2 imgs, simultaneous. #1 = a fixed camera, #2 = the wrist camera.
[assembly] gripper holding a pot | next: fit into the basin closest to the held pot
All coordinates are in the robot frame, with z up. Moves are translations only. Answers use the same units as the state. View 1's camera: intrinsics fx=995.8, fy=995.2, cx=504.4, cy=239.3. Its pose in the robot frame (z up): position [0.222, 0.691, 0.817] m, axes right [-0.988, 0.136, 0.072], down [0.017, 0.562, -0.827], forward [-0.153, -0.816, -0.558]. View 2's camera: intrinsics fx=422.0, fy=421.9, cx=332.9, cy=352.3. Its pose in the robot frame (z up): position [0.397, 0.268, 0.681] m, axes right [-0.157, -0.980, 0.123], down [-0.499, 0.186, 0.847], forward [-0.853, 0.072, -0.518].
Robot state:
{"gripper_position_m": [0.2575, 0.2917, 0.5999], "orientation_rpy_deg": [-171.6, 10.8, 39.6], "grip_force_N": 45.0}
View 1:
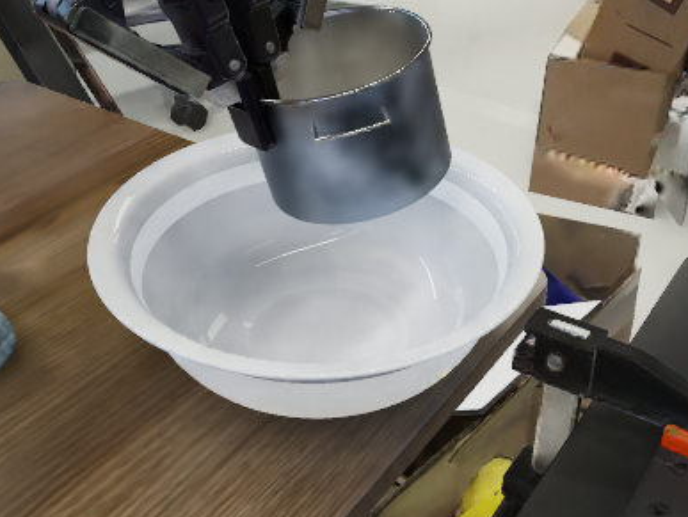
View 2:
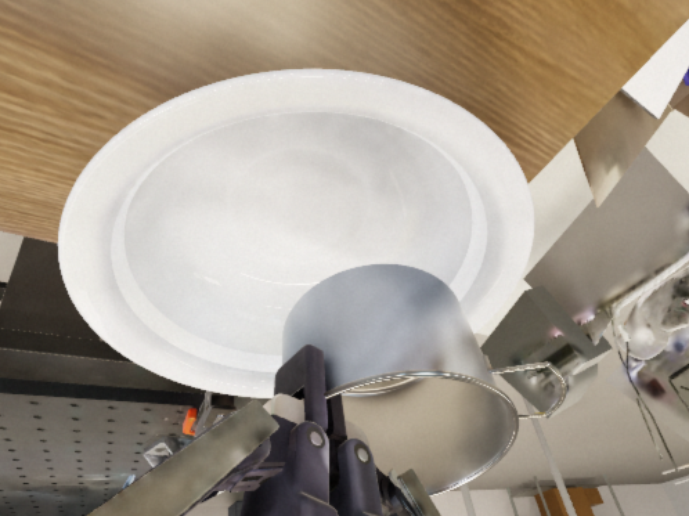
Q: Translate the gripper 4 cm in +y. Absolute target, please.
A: [0.2575, 0.3317, 0.5999]
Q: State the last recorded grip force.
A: 45.0 N
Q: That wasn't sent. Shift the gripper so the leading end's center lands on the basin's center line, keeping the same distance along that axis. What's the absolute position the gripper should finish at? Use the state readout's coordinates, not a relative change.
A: [0.2740, 0.3208, 0.5999]
